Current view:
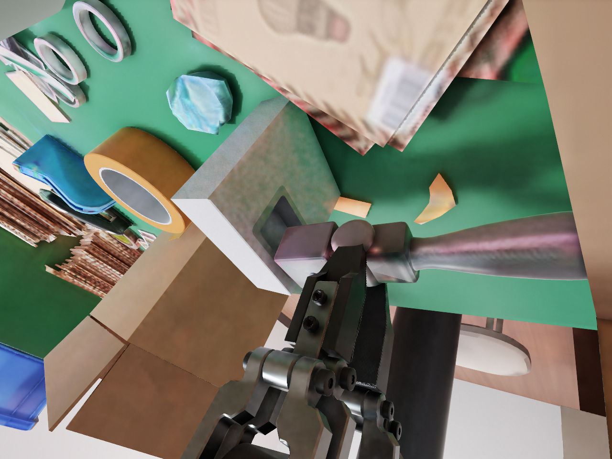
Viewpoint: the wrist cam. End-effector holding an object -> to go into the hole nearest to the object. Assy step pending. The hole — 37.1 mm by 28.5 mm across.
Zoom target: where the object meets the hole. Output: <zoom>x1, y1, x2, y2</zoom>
<zoom>170, 79, 550, 459</zoom>
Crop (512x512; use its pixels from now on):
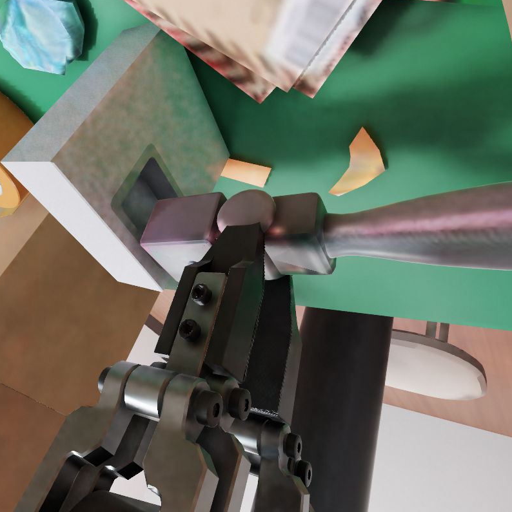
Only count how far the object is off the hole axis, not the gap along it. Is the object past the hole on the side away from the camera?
Yes
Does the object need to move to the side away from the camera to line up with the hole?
No
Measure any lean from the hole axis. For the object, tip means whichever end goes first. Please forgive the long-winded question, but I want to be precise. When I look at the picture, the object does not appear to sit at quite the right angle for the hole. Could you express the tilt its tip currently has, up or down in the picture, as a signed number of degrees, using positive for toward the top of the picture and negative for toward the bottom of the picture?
-9°
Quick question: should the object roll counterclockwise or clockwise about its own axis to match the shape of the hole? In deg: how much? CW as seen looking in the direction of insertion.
Clockwise, 2°
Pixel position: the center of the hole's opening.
(156, 208)
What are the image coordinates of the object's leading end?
(166, 242)
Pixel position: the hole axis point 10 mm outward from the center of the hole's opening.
(175, 209)
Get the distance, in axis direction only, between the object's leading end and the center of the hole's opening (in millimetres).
5.6 mm
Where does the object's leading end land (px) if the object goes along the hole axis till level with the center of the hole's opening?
(156, 240)
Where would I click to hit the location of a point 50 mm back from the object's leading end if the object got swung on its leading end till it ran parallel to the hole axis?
(279, 258)
